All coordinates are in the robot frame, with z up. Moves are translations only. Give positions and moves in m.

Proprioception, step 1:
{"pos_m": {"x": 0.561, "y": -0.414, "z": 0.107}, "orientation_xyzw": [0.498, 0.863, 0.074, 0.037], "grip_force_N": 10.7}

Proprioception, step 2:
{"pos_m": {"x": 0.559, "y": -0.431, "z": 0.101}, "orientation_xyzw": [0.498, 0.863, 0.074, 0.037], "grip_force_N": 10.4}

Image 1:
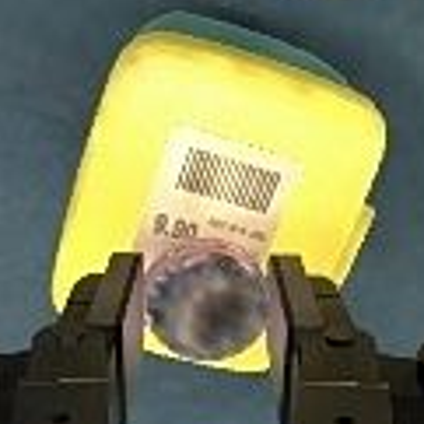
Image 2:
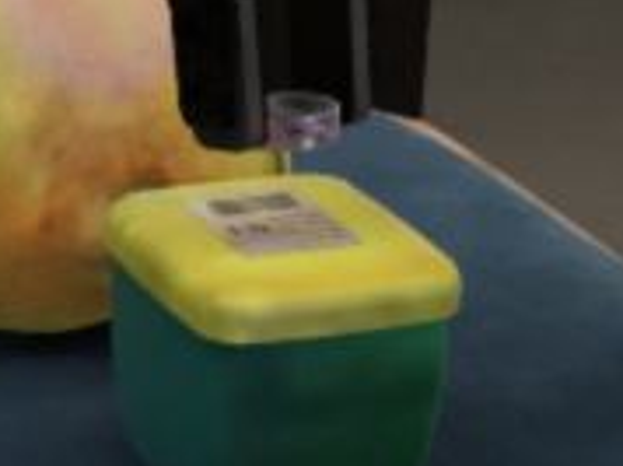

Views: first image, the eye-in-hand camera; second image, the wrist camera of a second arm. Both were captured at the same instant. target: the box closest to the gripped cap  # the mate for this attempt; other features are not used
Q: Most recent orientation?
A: [0.498, 0.863, 0.074, 0.037]

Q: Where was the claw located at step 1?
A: {"x": 0.561, "y": -0.414, "z": 0.107}

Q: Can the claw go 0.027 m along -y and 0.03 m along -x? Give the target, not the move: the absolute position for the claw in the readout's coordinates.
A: {"x": 0.529, "y": -0.458, "z": 0.101}
